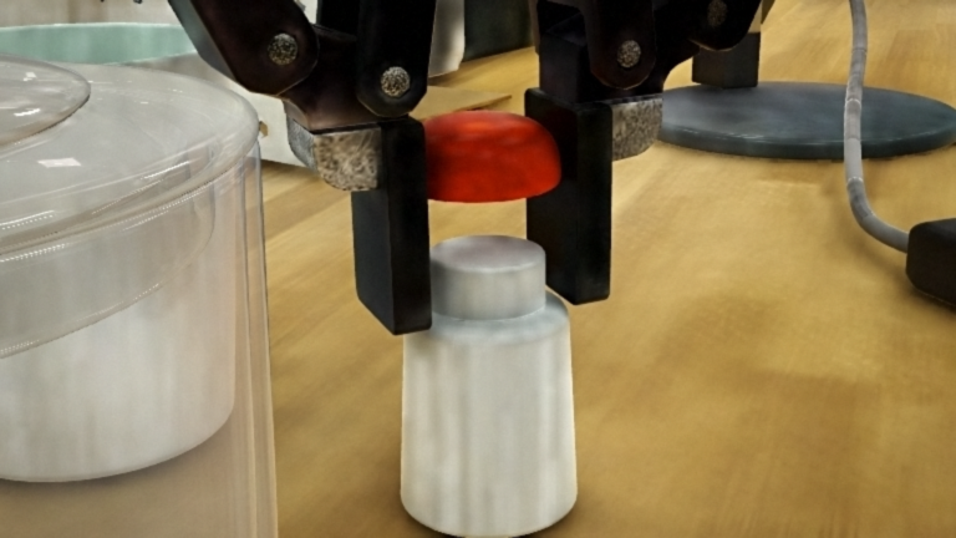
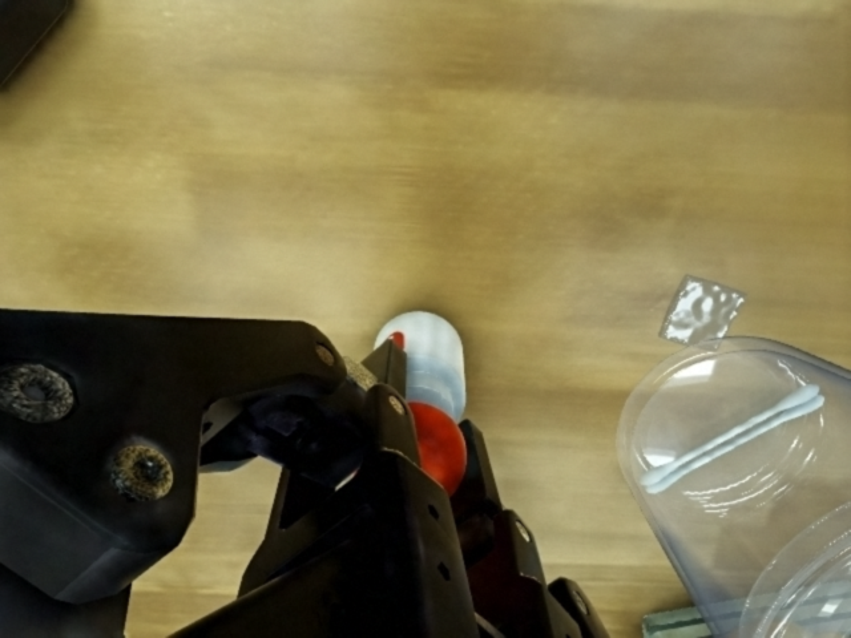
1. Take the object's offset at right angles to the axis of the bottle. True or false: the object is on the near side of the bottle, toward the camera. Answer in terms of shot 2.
False
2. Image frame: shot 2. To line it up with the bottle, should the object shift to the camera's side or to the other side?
the camera's side
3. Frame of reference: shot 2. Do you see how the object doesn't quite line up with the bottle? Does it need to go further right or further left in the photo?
It needs to go further right.
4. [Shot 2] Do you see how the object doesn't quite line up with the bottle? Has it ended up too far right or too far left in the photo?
It's ended up too far left.
